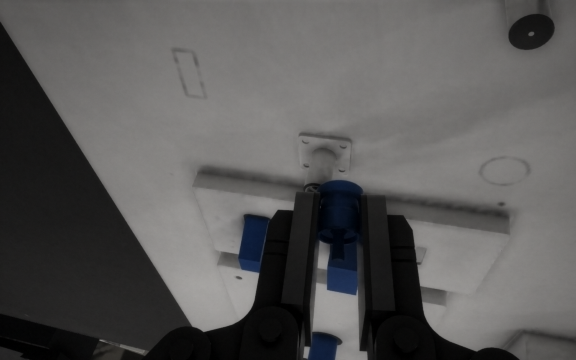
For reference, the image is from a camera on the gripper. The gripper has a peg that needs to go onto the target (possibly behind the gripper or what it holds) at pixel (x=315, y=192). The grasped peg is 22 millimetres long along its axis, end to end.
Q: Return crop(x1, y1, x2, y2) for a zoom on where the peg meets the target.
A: crop(280, 150, 440, 310)
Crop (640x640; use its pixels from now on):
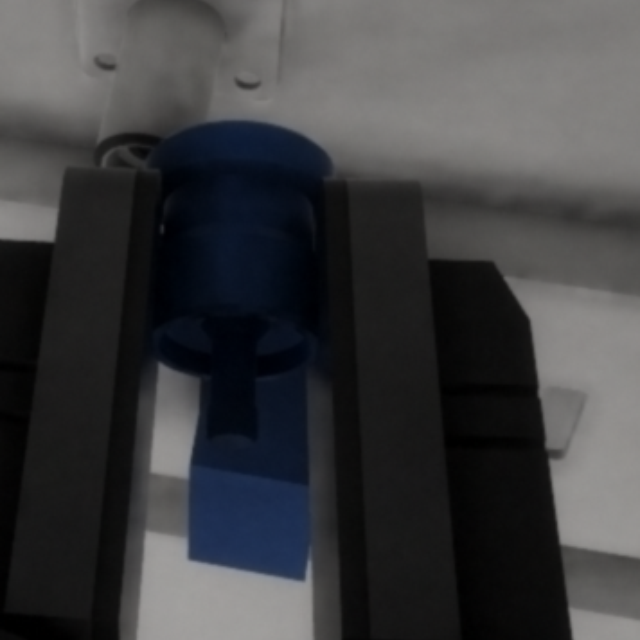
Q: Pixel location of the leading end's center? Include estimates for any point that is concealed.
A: (239, 165)
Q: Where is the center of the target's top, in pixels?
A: (143, 170)
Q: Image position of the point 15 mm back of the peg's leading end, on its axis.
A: (234, 347)
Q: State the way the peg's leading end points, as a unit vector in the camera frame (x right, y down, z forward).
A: [0.08, -0.86, 0.51]
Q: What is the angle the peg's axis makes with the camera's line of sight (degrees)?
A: 60
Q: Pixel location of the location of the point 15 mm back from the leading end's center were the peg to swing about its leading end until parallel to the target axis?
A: (207, 334)
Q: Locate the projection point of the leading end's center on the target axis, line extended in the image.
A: (138, 192)
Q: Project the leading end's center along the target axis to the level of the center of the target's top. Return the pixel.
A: (243, 143)
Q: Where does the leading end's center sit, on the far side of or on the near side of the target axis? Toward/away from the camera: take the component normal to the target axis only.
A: Near side
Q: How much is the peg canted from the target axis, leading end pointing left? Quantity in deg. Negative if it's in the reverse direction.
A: 8
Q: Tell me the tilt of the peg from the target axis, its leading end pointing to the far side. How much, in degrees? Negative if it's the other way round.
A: -6
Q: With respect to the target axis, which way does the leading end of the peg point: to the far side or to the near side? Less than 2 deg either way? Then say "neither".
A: Near side
